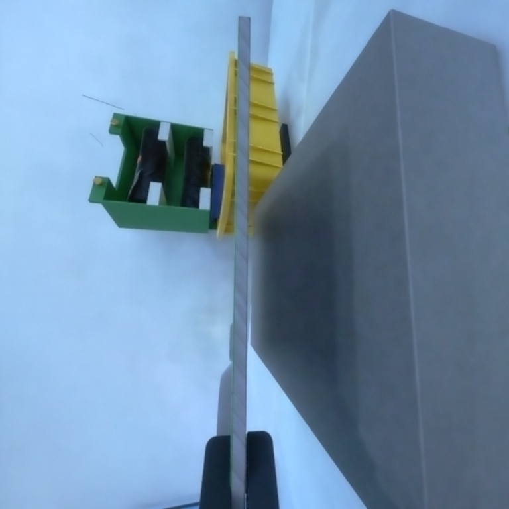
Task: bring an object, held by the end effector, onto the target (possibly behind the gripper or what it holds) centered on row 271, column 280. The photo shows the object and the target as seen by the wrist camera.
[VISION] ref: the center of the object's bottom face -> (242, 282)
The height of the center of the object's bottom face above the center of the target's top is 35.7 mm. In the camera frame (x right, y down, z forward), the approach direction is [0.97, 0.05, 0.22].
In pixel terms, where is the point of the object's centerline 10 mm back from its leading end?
(229, 282)

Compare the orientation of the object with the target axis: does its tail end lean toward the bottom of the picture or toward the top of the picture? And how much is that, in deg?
Down, 1°

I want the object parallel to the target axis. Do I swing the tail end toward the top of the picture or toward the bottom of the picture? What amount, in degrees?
Up, 1°

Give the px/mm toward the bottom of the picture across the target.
1.1

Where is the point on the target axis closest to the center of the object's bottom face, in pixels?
(240, 270)

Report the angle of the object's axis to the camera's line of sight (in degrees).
89°

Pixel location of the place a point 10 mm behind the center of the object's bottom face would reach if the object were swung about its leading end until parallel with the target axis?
(229, 282)

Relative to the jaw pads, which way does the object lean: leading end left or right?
Right

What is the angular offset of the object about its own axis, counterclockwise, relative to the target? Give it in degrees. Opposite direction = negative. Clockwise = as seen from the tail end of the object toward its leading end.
-1

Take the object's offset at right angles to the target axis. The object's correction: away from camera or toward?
Away from the camera.

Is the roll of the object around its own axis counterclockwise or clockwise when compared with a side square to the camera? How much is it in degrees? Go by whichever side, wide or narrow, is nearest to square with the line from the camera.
Clockwise, 1°

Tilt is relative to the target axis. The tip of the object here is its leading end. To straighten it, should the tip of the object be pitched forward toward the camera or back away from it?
The tip should be pitched back away from the camera.

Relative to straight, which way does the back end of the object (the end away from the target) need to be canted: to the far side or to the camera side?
Camera side

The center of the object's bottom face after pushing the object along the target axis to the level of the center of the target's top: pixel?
(284, 283)
